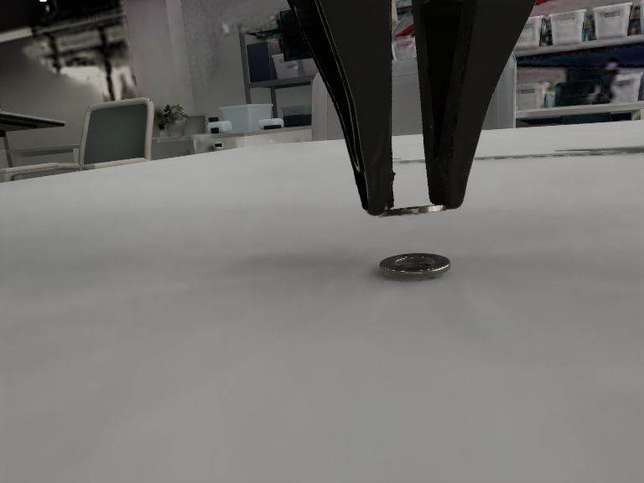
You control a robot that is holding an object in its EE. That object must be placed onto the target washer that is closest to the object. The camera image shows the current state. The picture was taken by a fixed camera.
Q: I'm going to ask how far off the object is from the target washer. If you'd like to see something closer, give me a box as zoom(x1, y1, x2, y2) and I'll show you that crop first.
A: zoom(370, 170, 520, 320)
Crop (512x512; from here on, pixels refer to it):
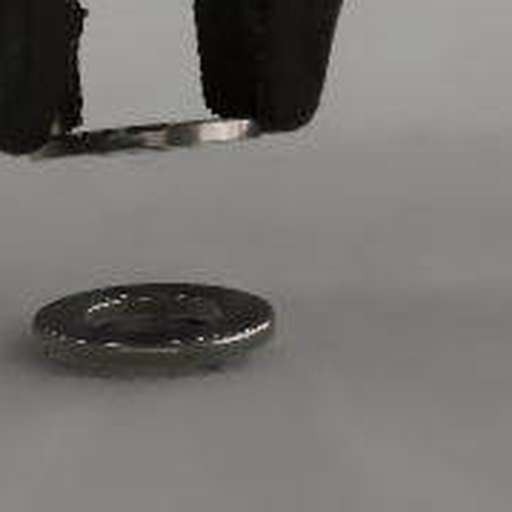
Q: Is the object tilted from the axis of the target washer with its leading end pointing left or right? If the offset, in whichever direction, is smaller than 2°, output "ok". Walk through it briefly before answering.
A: Leading end at x=143, y=151
10 mm back along its center line: x=132, y=34
If it were straight, that would be at x=138, y=34
The difference has a component of 6.3 px left
At about 12.07 px/mm, that's 6.3 / 12.07 = 0.5 mm
Its rear end leans asin(0.5 / 10) = 3° that way, so its leading end points right
=> Right
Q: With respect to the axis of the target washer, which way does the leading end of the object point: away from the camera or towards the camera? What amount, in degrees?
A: Towards, 11°
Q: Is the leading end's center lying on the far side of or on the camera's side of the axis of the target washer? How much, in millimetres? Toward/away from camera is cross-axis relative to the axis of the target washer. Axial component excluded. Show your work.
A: Leading end at x=143, y=151, target washer at x=151, y=310
Gap along the axis ≈ 11.5 mm
Pushed straight on, it lands at x=149, y=283
Its miss has a component of 26.7 px away from the camera
Scale that way ≈ 3.04 px/mm
Offset = 26.7 / 3.04 = 8.8 mm
=> Far side, 8.8 mm
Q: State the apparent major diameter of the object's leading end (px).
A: 235 px
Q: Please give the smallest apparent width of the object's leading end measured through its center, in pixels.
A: 6 px
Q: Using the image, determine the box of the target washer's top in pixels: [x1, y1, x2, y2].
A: [30, 280, 275, 344]
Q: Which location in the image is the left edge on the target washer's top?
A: x=30, y=315
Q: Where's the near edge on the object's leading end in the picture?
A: x=142, y=149
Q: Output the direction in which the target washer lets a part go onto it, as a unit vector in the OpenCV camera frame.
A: [0.08, 0.97, 0.22]
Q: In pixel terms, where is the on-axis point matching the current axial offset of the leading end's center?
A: x=145, y=171
